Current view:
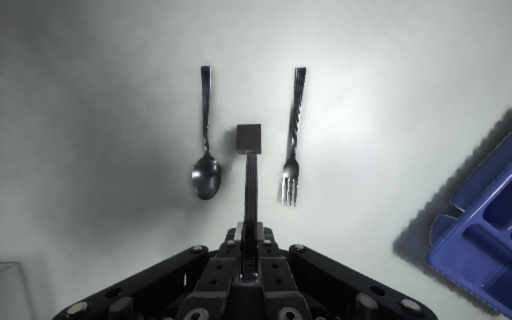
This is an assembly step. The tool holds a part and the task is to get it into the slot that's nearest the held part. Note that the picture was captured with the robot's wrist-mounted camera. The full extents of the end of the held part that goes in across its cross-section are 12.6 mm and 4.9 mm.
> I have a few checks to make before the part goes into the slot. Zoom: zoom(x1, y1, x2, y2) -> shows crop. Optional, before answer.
zoom(200, 110, 300, 210)
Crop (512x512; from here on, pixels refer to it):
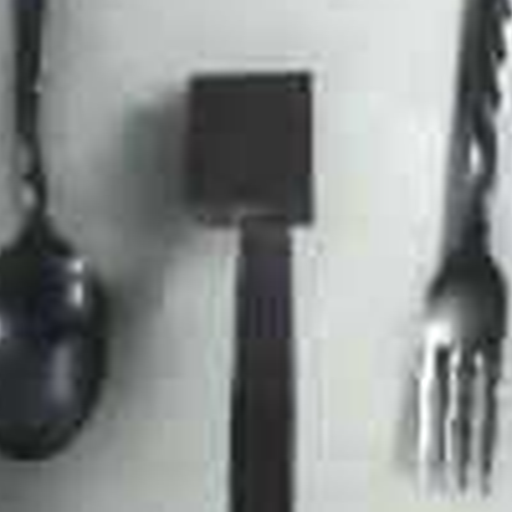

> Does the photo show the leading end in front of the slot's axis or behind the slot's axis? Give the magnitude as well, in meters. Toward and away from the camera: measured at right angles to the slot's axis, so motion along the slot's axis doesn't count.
Unclear from this view: somewhere between 0.0020 m in front and 0.0120 m behind. I'd look again from closer, or from another side.

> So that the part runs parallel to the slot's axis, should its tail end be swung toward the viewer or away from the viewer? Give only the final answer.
Away

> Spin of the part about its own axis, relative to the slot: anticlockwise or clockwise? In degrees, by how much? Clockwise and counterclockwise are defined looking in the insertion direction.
Unclear from this view: somewhere between 15° clockwise and 29° anticlockwise. I'd look again from closer, or from another side.

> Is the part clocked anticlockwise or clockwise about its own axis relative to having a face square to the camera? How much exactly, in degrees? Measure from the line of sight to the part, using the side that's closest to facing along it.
Unclear from this view: probably between 19° clockwise and 26° anticlockwise. I'd look again from closer, or from another side.
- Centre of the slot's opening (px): [263, 213]
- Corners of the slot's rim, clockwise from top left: [232, 208], [294, 207], [294, 217], [234, 218]
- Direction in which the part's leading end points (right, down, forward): [0.00, -0.76, 0.64]
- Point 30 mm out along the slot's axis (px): [263, 337]
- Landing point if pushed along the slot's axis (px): [264, 212]
